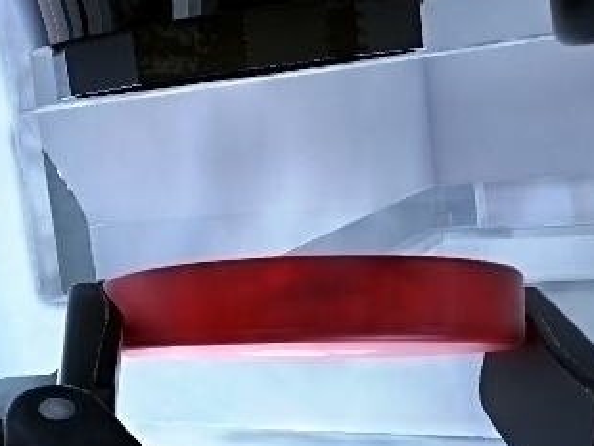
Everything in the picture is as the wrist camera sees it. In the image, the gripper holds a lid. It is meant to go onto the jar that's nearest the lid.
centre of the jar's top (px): (240, 75)
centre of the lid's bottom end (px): (305, 282)
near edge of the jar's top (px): (235, 71)
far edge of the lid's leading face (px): (299, 301)
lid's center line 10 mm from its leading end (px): (307, 346)
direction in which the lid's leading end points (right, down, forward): [-0.01, -0.99, 0.13]
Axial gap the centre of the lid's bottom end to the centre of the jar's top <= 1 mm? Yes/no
no
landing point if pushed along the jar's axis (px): (281, 68)
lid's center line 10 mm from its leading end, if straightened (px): (312, 344)
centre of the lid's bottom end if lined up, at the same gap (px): (264, 283)
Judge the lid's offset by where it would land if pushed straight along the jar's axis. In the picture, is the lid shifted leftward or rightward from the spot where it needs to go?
It's shifted rightward.
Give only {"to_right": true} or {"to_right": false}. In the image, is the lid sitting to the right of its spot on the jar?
{"to_right": true}
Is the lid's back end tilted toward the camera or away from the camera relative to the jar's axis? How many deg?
toward, 17 degrees
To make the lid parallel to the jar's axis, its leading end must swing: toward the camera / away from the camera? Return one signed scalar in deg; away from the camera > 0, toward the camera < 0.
-17
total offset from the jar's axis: 6.9 mm
